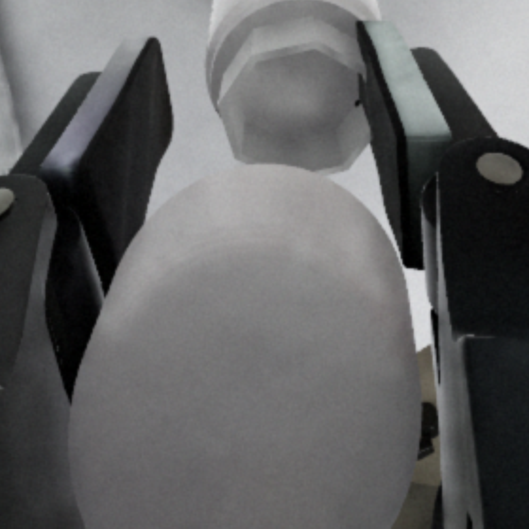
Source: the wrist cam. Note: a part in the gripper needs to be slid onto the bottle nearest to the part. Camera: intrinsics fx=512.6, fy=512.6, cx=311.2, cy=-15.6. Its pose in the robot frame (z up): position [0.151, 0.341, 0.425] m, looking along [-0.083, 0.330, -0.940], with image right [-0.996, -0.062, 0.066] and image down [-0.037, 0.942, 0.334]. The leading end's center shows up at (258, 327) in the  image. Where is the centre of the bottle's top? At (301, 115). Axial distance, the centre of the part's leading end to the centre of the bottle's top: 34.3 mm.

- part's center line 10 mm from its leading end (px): (252, 394)
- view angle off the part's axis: 29.3 degrees
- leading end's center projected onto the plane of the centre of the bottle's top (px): (264, 132)
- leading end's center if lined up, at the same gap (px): (316, 303)
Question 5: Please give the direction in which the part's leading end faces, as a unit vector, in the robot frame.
[-0.04, 0.40, -0.91]
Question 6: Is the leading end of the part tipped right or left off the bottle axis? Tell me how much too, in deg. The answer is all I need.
0.7 degrees right
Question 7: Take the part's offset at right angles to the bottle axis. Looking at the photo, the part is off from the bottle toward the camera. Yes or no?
No
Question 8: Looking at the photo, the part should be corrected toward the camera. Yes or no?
Yes
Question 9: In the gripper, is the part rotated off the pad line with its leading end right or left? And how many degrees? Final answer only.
0.1 degrees left
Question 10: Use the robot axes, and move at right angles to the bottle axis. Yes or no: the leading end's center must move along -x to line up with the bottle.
yes
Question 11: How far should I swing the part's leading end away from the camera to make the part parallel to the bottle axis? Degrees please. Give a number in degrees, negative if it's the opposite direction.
-24.0
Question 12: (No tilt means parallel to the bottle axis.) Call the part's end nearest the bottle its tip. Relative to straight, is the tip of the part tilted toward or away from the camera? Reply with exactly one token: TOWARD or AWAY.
AWAY
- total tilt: 24.0 degrees
